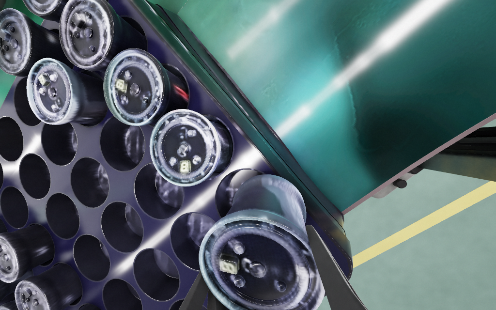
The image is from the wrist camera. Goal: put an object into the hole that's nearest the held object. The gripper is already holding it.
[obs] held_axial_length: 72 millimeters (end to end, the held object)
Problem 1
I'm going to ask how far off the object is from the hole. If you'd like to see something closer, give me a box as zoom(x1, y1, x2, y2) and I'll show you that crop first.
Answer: zoom(170, 100, 380, 310)
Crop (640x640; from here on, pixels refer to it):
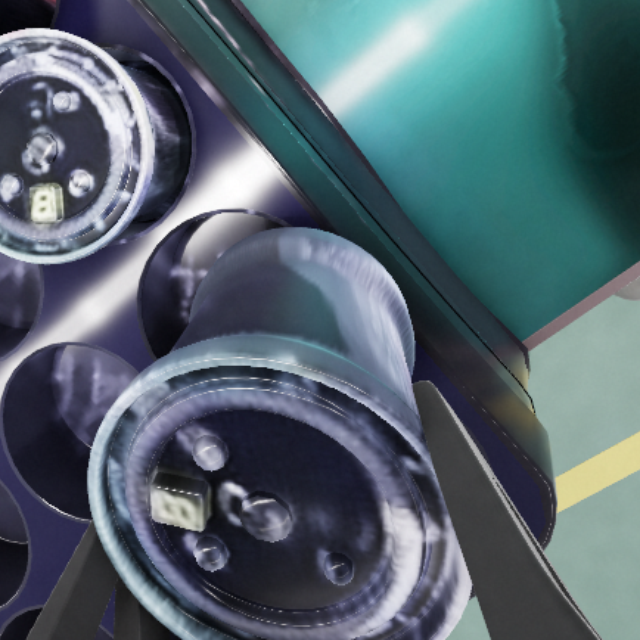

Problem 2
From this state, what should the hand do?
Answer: Swing the object's rear end 6° to the near side, pivoting on its leading end. Shift the object 23 mm left and 8 mm to the far side. Then push it straight in.
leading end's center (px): [298, 325]
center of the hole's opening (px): [233, 311]
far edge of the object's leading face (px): [267, 408]
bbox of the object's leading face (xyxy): [199, 225, 409, 418]
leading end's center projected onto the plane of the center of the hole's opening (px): [300, 316]
